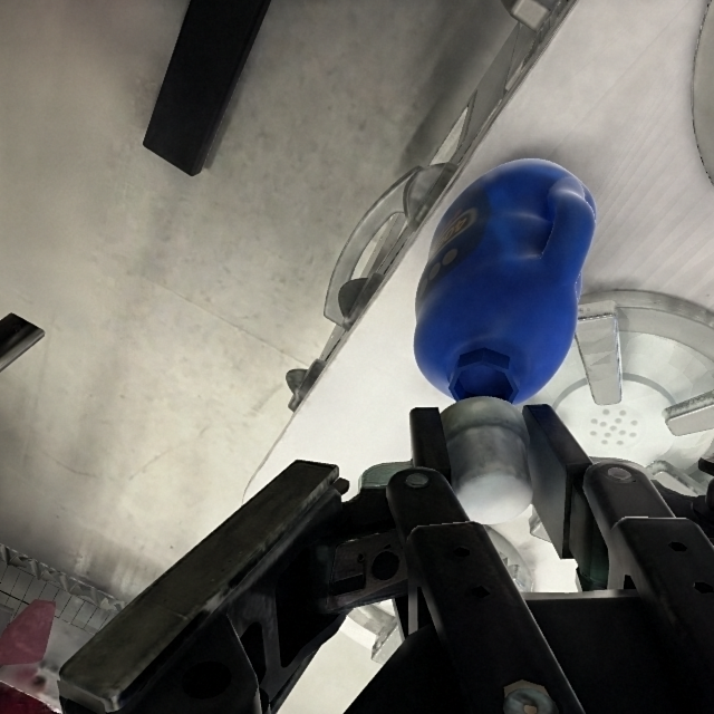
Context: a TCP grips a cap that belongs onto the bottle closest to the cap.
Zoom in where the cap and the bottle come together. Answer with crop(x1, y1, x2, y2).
crop(330, 290, 580, 540)
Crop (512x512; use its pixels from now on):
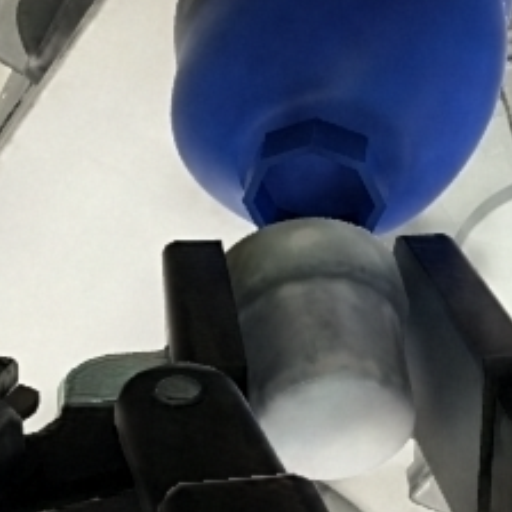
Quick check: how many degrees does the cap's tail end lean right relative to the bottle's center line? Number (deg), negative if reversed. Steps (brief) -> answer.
Leading end at (301,288)
20 mm back along its center line: (328,406)
If it were straight, that would be at (285,399)
The difference has a component of 43.3 px right
At about 8.82 px/mm, that's 43.3 / 8.82 = 4.9 mm
Its tail end leans asin(4.9 / 20) = 14° that way, so its leading end points left
Answer: 14
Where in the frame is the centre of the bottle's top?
(312,204)
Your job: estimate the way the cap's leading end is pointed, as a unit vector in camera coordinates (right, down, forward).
[-0.01, -0.59, 0.81]
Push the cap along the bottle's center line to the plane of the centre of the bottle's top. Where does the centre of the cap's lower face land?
(313,204)
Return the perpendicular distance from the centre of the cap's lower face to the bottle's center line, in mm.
0.1 mm
